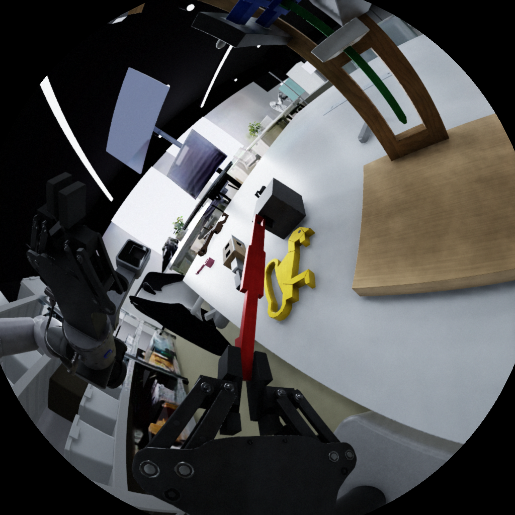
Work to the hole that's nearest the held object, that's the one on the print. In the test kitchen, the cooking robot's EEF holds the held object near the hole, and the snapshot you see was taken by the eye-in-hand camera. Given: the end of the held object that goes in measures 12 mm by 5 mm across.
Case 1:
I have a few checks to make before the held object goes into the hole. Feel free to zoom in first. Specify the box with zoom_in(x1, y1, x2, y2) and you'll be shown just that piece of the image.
zoom_in(190, 170, 290, 270)
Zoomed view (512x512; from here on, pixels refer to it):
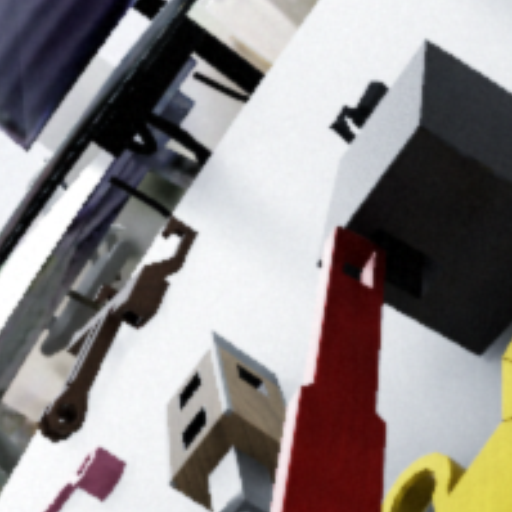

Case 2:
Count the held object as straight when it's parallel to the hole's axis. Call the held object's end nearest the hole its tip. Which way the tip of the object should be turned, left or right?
It should be turned to the right.

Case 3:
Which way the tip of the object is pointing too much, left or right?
It points too much to the left.

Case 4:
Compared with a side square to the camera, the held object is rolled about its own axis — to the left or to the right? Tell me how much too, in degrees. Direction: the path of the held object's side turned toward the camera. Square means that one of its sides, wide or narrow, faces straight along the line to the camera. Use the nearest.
Right, 23 degrees

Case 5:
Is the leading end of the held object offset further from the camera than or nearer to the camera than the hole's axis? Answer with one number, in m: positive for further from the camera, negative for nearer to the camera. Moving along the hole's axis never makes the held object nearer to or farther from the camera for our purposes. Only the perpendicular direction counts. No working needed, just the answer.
-0.007

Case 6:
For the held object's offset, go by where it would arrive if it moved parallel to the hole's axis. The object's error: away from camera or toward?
Toward the camera.

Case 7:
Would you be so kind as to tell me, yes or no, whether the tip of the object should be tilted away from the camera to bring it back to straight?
No

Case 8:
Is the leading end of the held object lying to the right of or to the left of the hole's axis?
Left

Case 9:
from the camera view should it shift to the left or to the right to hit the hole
to the right

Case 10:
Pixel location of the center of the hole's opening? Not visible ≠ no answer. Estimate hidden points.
(399, 264)

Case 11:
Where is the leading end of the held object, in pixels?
(356, 237)

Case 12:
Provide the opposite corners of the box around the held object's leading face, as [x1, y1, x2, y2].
[332, 221, 381, 253]

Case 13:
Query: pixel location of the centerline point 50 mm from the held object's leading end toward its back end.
(340, 386)

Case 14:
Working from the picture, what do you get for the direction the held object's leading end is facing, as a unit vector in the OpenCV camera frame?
[0.06, -0.67, 0.74]

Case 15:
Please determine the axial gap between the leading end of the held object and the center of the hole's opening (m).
0.002 m

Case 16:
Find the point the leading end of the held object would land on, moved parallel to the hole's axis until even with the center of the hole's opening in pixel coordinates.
(357, 232)
